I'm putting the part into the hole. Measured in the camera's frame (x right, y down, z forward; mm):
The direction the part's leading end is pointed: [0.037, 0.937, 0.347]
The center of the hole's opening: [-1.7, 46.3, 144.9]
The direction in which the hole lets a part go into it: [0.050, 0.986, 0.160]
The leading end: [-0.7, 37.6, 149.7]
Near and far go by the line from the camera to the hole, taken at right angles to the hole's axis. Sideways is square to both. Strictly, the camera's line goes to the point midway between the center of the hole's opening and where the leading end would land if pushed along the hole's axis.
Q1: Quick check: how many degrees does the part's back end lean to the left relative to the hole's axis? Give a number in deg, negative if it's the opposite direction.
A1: 0
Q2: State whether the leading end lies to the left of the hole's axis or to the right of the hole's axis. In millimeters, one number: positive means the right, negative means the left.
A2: 1.6
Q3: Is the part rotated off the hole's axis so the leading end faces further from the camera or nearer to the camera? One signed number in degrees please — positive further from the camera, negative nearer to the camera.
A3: 11
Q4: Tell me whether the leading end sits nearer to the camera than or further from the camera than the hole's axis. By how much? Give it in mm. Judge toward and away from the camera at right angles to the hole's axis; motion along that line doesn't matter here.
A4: Further, 6.1 mm
